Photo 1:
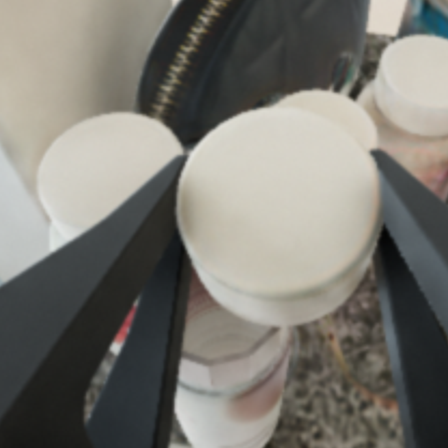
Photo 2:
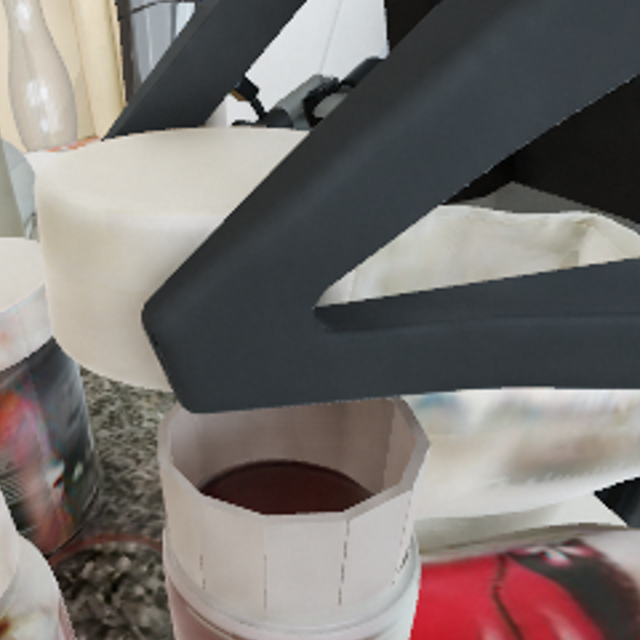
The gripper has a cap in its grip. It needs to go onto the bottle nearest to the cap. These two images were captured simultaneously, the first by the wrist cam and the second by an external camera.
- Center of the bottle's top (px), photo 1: (217, 286)
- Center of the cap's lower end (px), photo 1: (282, 233)
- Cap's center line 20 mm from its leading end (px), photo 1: (280, 195)
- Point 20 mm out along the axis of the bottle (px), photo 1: (212, 247)
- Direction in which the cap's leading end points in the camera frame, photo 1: [0.00, 0.56, 0.83]
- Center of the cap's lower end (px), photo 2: (188, 319)
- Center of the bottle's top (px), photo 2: (281, 431)
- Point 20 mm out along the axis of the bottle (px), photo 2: (283, 298)
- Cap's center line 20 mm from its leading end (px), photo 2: (196, 173)
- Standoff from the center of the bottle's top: 12.9 mm
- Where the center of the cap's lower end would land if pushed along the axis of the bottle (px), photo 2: (195, 392)
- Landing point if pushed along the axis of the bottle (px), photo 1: (279, 258)
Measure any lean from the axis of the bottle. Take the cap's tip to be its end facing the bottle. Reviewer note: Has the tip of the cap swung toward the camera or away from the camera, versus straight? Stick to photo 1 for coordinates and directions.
The tip has swung 7° away from the camera.
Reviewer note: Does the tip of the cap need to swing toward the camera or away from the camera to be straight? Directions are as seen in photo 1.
The tip needs to swing 7° toward the camera.
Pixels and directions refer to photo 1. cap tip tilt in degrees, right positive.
3
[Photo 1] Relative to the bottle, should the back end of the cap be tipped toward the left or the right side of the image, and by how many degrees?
Toward the right side, 3 degrees
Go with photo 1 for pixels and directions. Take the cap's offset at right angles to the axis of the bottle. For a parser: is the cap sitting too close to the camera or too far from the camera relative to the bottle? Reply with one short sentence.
It is too far from the camera.
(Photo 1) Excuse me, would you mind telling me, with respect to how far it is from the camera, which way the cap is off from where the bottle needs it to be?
Too far from the camera
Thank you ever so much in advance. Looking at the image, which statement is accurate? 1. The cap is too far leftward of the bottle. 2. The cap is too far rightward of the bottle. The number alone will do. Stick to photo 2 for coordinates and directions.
1
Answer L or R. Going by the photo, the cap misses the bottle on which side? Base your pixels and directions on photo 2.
L
